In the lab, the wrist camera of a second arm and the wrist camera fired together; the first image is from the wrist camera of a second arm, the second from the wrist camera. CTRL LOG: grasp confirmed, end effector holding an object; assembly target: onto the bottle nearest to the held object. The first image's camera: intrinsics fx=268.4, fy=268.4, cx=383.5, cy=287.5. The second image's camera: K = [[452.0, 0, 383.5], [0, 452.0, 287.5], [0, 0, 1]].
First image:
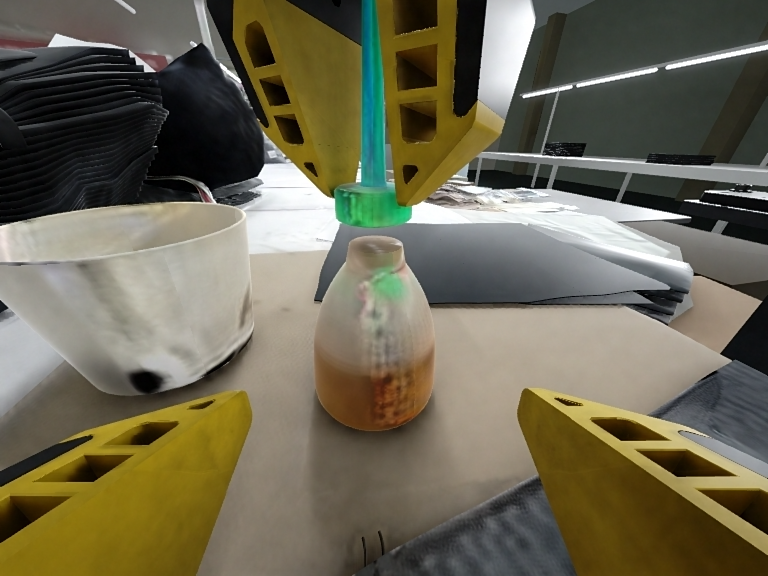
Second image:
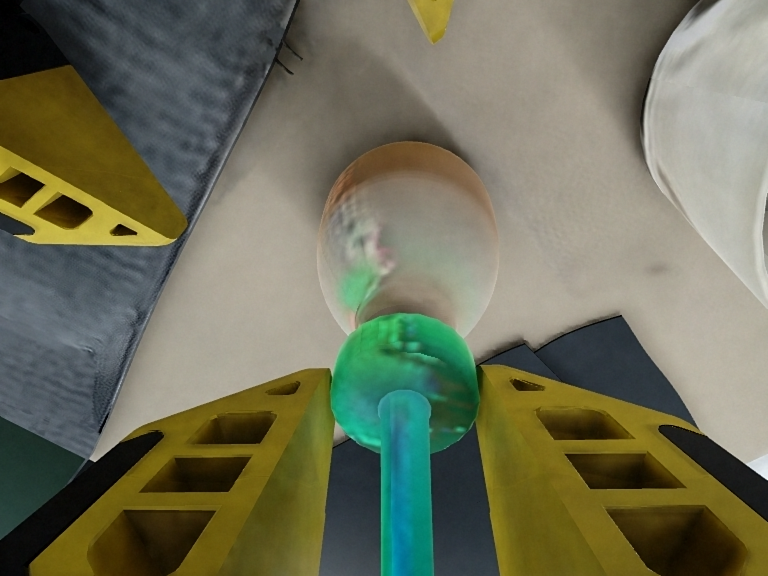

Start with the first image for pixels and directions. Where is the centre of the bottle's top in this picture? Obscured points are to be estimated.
[375, 243]
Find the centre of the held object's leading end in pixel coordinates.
[373, 217]
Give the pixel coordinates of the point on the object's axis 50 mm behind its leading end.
[371, 66]
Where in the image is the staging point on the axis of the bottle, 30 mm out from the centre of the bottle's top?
[376, 170]
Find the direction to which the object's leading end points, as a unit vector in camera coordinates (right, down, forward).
[0.00, 0.87, 0.49]
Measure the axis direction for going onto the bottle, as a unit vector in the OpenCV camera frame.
[-0.02, 0.88, 0.48]
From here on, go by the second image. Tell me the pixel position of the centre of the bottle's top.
[405, 345]
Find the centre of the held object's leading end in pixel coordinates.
[404, 370]
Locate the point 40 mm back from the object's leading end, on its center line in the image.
[403, 536]
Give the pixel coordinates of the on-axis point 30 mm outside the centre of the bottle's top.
[403, 436]
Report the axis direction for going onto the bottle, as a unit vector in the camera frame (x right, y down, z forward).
[0.05, -0.49, 0.87]
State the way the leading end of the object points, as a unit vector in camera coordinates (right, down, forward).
[0.04, -0.47, 0.88]
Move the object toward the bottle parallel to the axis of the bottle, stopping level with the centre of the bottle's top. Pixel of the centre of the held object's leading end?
[405, 339]
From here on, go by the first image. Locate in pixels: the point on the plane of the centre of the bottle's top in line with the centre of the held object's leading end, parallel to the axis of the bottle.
[373, 244]
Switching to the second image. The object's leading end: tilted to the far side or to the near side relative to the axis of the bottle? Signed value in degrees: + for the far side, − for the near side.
1
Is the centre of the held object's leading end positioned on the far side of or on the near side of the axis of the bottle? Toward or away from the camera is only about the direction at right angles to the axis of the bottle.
near side
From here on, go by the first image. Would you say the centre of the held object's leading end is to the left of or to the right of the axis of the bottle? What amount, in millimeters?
left, 0.9 mm
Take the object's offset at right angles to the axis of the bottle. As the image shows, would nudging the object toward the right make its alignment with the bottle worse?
No
